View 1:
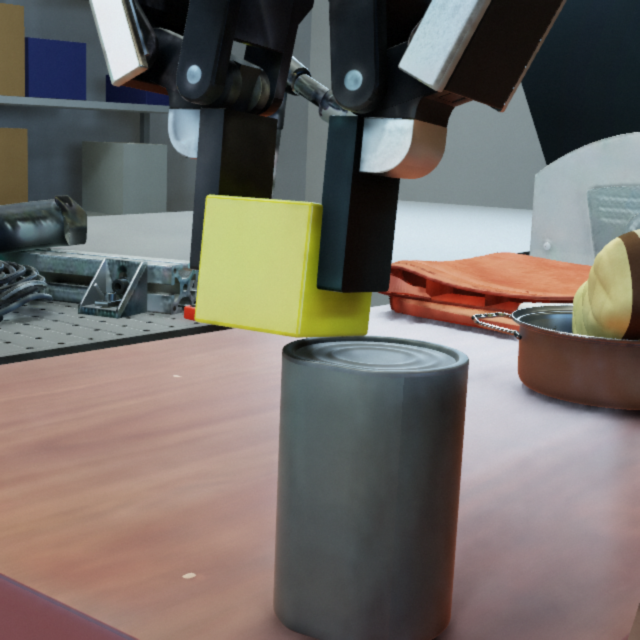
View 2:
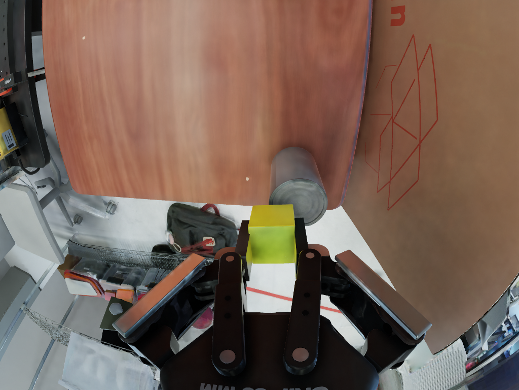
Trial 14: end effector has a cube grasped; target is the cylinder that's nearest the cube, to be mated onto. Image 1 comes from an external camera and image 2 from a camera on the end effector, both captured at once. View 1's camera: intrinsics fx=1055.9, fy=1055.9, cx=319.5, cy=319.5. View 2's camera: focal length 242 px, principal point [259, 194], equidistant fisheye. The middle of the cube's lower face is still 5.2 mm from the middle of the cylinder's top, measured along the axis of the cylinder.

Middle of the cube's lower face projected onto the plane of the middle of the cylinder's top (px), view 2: [273, 218]
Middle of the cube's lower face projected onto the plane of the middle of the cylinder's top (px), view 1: [281, 351]
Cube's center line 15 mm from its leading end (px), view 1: [288, 264]
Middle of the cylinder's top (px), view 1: [375, 355]
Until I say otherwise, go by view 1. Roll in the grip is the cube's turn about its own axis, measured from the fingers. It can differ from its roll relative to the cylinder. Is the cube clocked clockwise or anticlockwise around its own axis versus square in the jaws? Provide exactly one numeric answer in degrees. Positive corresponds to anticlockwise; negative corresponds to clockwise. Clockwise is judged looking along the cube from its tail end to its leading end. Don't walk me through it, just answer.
0
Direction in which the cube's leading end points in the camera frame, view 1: [-0.10, 0.99, 0.07]
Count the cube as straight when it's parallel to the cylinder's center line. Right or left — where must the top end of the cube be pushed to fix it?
It must be pushed to the left.
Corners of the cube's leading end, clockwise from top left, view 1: [192, 321], [269, 321], [368, 336], [298, 338]
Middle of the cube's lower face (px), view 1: [282, 329]
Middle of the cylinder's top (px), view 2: [298, 204]
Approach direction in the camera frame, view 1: [-0.04, 0.99, 0.17]
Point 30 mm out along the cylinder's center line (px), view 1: [382, 225]
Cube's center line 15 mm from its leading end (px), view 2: [273, 234]
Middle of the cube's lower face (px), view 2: [273, 222]
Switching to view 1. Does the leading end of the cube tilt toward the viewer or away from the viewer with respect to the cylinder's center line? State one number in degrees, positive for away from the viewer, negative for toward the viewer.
-6
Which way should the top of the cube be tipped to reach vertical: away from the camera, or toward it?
toward
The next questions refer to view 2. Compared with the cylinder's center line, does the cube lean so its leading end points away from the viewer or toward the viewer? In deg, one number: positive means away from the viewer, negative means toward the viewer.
+7
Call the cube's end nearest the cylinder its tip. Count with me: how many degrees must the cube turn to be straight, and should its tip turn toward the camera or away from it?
7 degrees, toward the camera.
